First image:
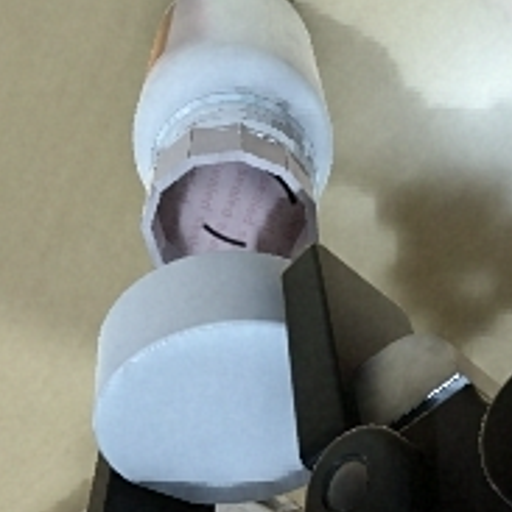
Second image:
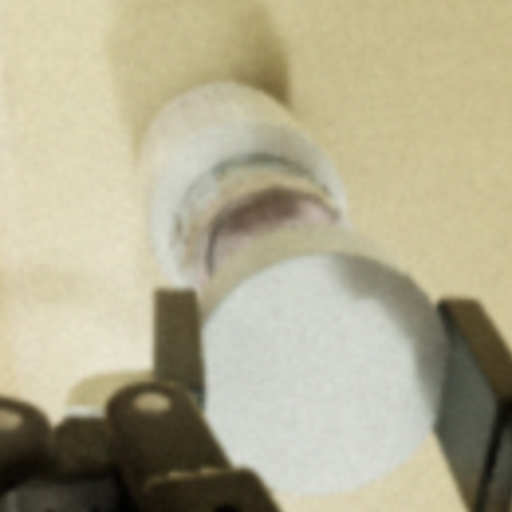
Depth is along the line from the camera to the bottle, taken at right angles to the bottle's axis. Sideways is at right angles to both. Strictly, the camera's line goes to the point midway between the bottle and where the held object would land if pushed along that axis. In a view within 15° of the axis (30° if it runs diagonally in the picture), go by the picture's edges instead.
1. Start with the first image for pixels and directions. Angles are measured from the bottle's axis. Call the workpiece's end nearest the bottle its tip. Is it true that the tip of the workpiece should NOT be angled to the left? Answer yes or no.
yes
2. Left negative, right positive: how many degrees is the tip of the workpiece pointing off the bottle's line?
-5°
